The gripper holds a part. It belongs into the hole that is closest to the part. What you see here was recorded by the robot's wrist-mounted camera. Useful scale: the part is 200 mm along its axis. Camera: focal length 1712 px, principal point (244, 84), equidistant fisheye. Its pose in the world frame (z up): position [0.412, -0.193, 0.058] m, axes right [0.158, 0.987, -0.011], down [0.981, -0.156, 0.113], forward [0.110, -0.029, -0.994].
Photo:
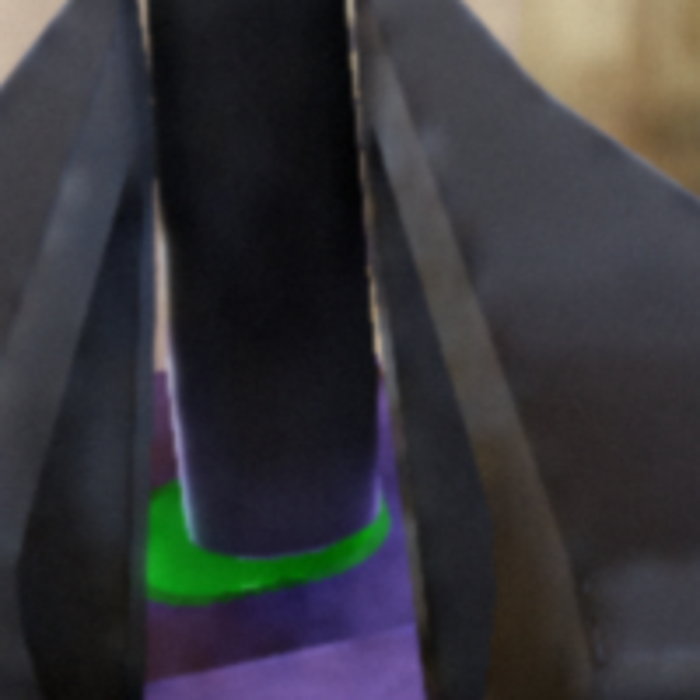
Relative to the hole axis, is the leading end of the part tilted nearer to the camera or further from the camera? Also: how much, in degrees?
further, 2.2°
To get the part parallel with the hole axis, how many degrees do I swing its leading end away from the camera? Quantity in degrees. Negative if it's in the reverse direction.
-2.2
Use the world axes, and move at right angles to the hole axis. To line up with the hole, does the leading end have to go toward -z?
yes
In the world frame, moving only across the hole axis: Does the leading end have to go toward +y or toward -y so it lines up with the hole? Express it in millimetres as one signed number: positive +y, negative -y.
-3.0
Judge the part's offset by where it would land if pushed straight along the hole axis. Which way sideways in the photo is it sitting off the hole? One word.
right
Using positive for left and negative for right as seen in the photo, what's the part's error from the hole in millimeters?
-2.7 mm
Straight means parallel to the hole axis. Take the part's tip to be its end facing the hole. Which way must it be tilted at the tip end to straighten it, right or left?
right
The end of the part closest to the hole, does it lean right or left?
It leans left.
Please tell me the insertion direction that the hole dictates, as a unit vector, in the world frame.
[0.92, 0.00, -0.38]
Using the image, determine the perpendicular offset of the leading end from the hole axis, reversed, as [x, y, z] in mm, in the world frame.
[-1.3, -3.0, -3.3]
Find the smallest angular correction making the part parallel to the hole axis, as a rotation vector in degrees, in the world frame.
[2, -2, 5]
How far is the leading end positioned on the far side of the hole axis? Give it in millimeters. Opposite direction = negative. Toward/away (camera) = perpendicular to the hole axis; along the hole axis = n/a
-3.7
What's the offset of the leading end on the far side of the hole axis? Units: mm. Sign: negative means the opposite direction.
-3.7
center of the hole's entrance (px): (251, 525)
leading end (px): (283, 533)
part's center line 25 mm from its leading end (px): (268, 317)
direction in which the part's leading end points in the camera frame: [0.06, 0.86, 0.51]
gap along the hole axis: 1.8 mm
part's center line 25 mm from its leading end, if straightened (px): (241, 314)
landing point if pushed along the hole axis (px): (286, 547)
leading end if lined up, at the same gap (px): (248, 511)
